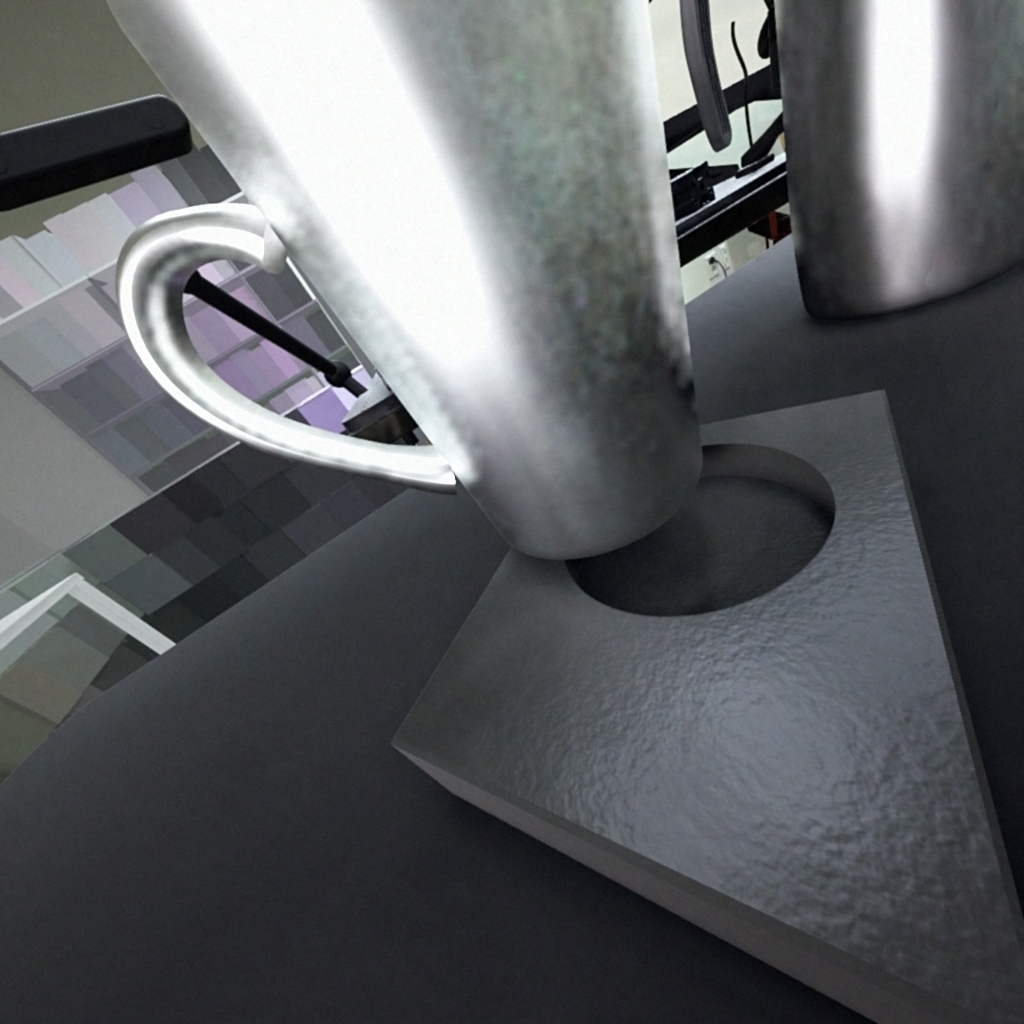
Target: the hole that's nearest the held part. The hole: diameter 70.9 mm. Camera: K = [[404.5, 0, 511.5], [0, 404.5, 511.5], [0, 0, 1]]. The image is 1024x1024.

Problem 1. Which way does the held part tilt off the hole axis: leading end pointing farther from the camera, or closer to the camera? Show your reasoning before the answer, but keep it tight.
If it were straight, the held part would be seen about 60° from end-on
It's seen about 56° from end-on
Its rear end leans 60 - 56 = 4° closer to the camera, so its leading end points farther from the camera
Final answer: farther
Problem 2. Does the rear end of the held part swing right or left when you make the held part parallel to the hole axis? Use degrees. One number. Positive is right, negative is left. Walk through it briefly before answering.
Leading end at [591, 485]
50 mm back along its center line: [532, 341]
If it were straight, that would be at [525, 342]
The difference has a component of 7.4 px right
At about 3.77 px/mm, that's 7.4 / 3.77 = 2.0 mm
Its rear end leans asin(2.0 / 50) = 2° that way, so its leading end points left
Final answer: -2
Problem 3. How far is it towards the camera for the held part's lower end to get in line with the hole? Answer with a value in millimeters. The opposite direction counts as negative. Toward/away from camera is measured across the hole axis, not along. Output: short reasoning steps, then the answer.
Leading end at [591, 485], hole at [677, 515]
Gap along the axis ≈ 8.2 mm
Pushed straight in, it lands at [600, 504]
Its miss has a component of 37.9 px farther from the camera
Scale that way ≈ 1.87 px/mm
Offset = 37.9 / 1.87 = 20.3 mm
Final answer: 20.3
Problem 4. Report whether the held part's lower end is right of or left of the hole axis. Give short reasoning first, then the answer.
Leading end at [591, 485], hole at [677, 515]
Gap along the axis ≈ 8.2 mm
Pushed straight in, it lands at [600, 504]
Its miss has a component of 66.6 px left
Scale that way ≈ 3.3 px/mm
Offset = 66.6 / 3.3 = 20.2 mm
Final answer: left
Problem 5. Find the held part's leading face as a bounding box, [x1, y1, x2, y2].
[500, 426, 702, 561]
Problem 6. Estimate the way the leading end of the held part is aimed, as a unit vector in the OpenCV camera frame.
[0.42, 0.73, 0.54]
